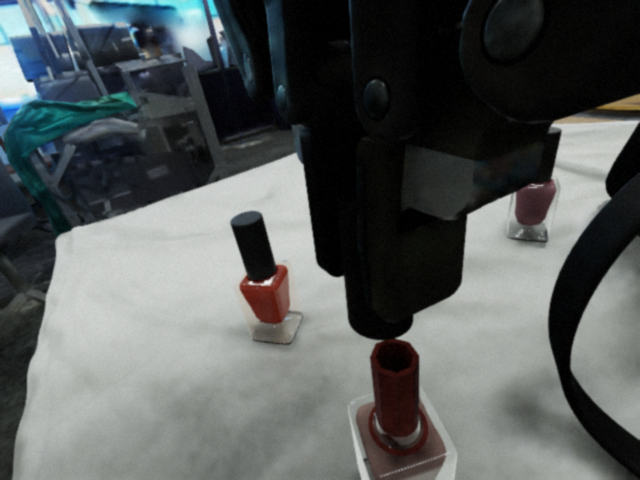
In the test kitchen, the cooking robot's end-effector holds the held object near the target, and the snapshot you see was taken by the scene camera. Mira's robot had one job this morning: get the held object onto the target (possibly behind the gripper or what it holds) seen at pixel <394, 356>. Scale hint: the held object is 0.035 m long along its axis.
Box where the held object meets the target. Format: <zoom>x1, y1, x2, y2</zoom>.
<zoom>300, 280, 430, 410</zoom>
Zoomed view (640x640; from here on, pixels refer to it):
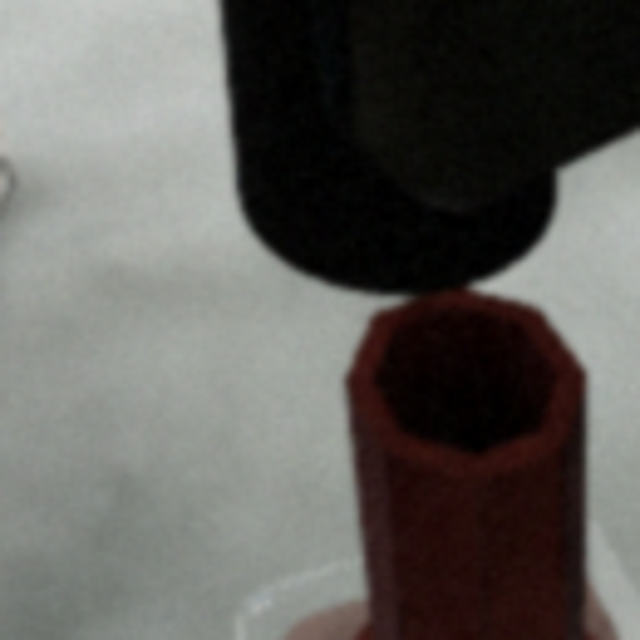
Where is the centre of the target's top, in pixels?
(464, 376)
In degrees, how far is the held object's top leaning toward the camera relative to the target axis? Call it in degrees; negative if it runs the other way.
-3.8
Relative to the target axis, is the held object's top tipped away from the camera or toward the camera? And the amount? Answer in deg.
Away, 3.8 degrees
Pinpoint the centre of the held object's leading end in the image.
(394, 185)
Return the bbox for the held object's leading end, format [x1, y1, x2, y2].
[237, 88, 556, 300]
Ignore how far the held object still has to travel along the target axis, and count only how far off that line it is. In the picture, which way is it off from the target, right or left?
left
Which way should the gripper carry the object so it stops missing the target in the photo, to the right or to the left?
It should carry it to the right.
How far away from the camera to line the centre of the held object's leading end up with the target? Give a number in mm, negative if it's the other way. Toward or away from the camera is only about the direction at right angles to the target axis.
-4.6
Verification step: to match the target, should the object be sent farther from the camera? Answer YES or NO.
NO
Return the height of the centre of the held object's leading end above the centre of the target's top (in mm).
9.7 mm
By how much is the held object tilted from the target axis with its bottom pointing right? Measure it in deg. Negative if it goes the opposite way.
-1.6
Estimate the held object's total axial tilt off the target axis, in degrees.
4.1 degrees
